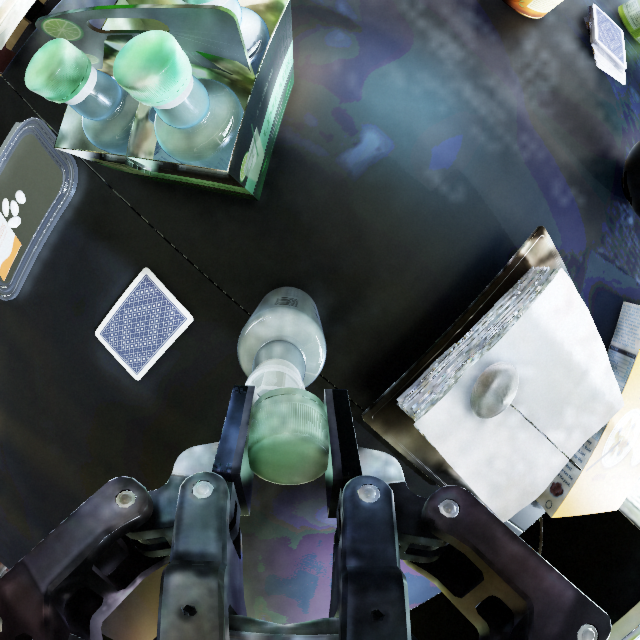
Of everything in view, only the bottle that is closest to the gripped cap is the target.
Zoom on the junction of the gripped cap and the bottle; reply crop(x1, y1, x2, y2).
crop(220, 350, 380, 510)
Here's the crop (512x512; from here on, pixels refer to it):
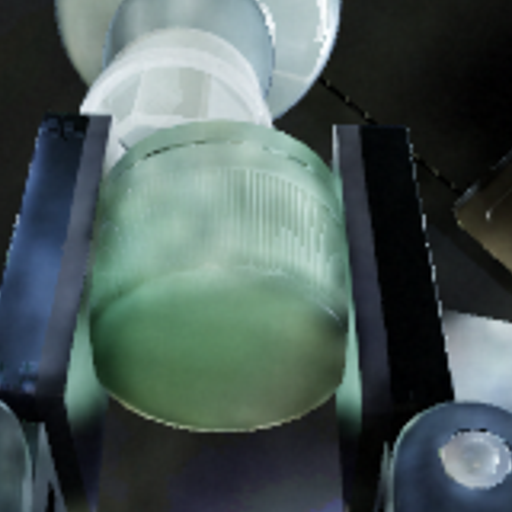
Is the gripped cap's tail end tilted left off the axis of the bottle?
no
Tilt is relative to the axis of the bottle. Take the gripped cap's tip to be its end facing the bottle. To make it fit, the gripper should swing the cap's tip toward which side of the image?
Right
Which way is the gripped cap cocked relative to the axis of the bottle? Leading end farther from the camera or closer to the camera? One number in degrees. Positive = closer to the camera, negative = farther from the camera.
14
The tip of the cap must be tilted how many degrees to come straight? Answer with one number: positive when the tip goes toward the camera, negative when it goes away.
-14°
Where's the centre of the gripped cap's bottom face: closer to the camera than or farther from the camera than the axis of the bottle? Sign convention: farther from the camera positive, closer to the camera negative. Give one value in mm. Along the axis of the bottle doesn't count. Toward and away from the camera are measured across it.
-2.0
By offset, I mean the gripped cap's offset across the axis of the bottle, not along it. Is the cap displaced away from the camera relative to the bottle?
No
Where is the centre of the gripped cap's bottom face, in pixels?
[221, 210]
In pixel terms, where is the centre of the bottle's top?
[166, 195]
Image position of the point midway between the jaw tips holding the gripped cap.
[225, 189]
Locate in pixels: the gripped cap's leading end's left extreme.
[101, 199]
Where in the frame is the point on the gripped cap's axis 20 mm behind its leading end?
[219, 360]
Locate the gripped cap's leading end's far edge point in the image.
[210, 289]
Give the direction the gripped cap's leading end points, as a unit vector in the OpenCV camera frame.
[-0.06, -0.45, 0.89]
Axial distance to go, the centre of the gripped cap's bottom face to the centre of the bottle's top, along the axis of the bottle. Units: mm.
5.6 mm
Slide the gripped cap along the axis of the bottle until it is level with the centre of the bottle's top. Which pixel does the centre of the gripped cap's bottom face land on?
[222, 185]
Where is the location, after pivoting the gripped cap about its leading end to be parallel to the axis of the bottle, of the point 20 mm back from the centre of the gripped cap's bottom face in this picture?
[215, 321]
